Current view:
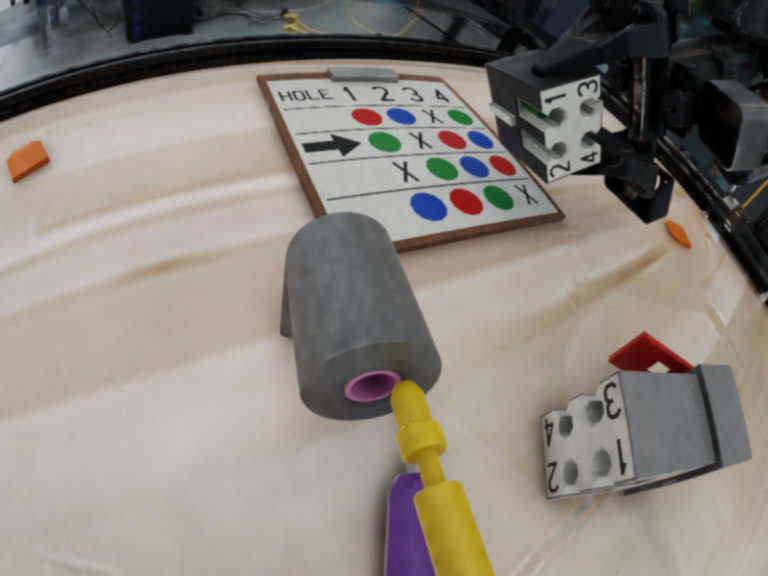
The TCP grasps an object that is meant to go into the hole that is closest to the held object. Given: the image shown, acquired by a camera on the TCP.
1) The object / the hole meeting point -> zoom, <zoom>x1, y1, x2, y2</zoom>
<zoom>300, 320, 540, 560</zoom>
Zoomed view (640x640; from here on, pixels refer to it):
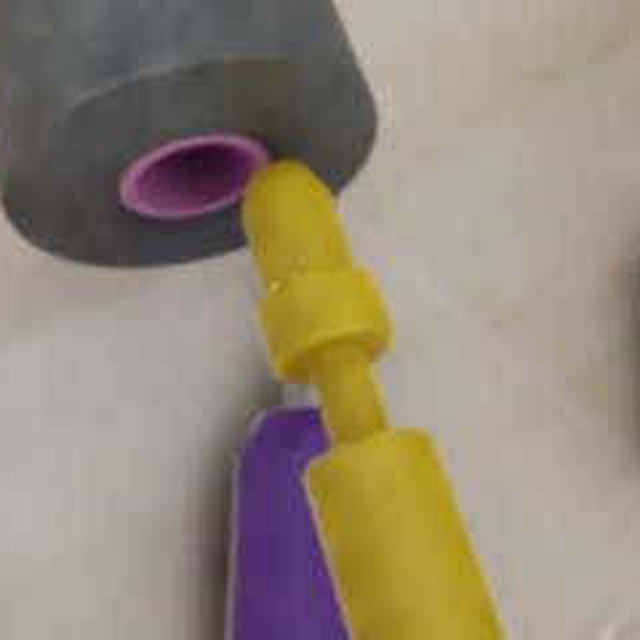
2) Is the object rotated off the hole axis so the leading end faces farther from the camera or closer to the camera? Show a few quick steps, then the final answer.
If it were straight, the object would be seen about 61° from end-on
It's seen about 57° from end-on
Its back end leans 61 - 57 = 4° closer to the camera, so its leading end points farther from the camera
So: farther
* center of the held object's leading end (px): (276, 178)
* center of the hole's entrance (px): (194, 178)
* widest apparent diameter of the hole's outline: 124 px
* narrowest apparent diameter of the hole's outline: 61 px
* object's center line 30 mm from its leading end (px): (384, 510)
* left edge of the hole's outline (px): (135, 195)
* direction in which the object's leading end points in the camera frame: [-0.22, -0.63, 0.75]
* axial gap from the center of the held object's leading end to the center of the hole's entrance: 2.7 mm
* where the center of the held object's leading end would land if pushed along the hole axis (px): (268, 151)
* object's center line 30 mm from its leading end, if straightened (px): (387, 516)
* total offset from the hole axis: 6.8 mm
